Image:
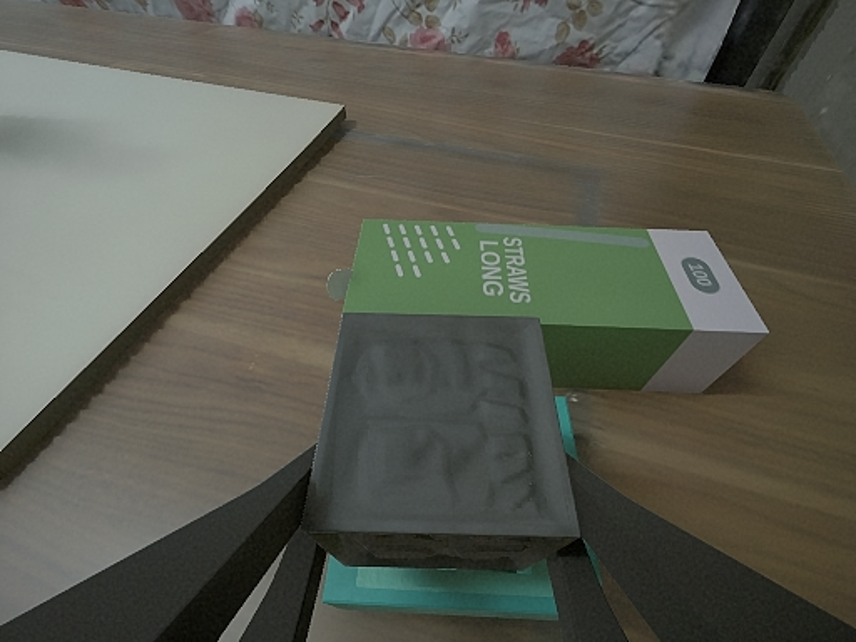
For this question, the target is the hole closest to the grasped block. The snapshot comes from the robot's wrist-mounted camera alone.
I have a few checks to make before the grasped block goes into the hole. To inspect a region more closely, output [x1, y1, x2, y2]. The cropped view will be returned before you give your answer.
[220, 260, 600, 640]
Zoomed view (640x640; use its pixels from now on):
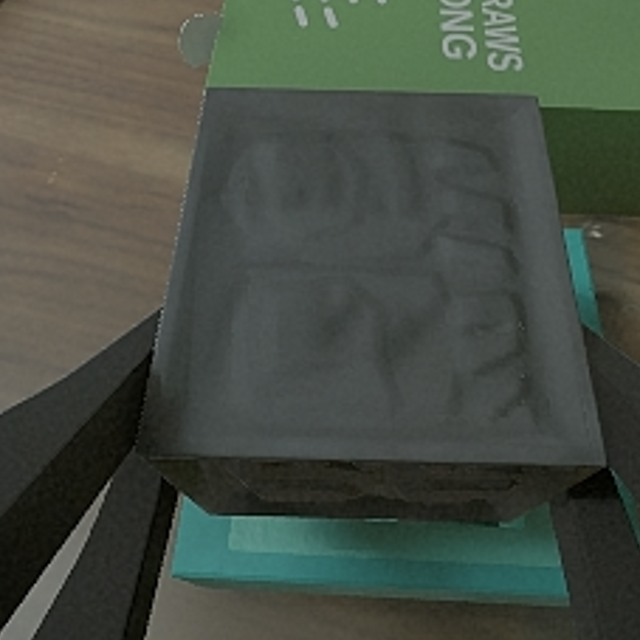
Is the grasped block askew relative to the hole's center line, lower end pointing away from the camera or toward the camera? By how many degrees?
Away, 0.6 deg
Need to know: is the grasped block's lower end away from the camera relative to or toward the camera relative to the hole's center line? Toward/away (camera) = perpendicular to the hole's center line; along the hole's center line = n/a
Toward
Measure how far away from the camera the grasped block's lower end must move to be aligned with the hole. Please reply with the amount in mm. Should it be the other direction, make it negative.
4.4
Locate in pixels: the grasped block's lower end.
[361, 362]
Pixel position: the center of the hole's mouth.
[393, 384]
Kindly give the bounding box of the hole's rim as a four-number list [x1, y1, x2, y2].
[263, 269, 525, 528]
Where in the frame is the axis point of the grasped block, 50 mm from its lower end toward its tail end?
[370, 253]
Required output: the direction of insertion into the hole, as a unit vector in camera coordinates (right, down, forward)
[-0.01, 0.62, 0.78]
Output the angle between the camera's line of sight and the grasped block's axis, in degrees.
16.7 deg
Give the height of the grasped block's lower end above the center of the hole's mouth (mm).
25.7 mm
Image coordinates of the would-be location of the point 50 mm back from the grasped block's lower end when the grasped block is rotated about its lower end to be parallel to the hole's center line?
[370, 249]
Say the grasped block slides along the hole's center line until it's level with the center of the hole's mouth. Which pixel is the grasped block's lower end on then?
[358, 398]
